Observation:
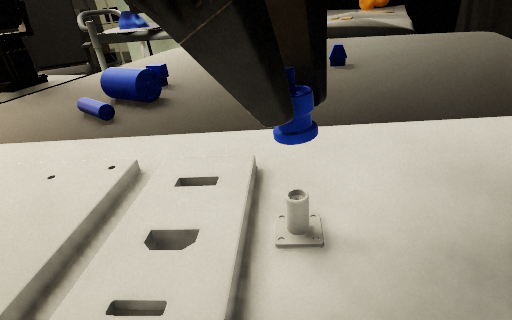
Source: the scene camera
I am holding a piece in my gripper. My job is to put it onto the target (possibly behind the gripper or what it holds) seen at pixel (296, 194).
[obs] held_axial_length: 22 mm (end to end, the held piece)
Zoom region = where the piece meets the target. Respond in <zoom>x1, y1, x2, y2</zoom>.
<zoom>190, 30, 420, 260</zoom>
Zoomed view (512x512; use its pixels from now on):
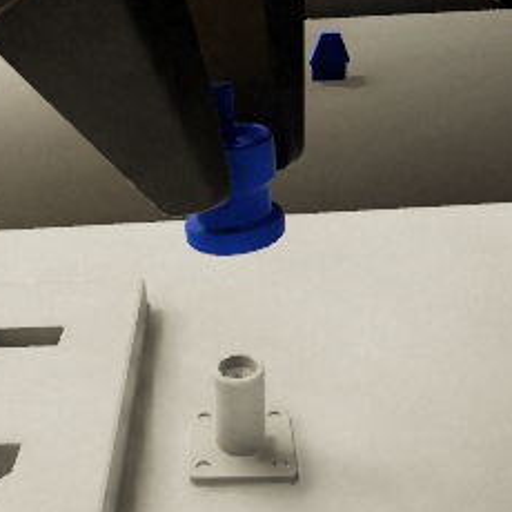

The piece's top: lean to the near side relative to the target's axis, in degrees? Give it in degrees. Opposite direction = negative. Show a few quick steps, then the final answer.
If it were straight, the piece would be seen about 66° from end-on
It's seen about 67° from end-on
Its top leans 67 - 66 = 1° to the far side, so its lower end points to the near side
So: -1

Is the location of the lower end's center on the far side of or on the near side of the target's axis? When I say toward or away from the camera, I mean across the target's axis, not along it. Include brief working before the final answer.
Lower end at (235, 235), target at (238, 366)
Gap along the axis ≈ 21.7 mm
Pushed straight on, it lands at (240, 357)
Its miss has a component of 9.2 px to the far side
Scale that way ≈ 3.57 px/mm
Offset = 9.2 / 3.57 = 2.6 mm
So: far side

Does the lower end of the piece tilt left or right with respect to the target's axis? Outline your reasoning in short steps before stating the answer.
Lower end at (235, 235)
20 mm back along its center line: (219, 100)
If it were straight, that would be at (230, 99)
The difference has a component of 11.4 px left
At about 7.51 px/mm, that's 11.4 / 7.51 = 1.5 mm
Its top leans asin(1.5 / 20) = 4° that way, so its lower end points right
So: right

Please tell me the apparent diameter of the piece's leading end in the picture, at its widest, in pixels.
99 px

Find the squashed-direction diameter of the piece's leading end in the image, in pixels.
39 px

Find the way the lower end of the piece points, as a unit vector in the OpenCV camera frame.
[0.17, 0.88, 0.44]

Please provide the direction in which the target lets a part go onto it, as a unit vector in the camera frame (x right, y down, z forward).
[0.09, 0.88, 0.47]
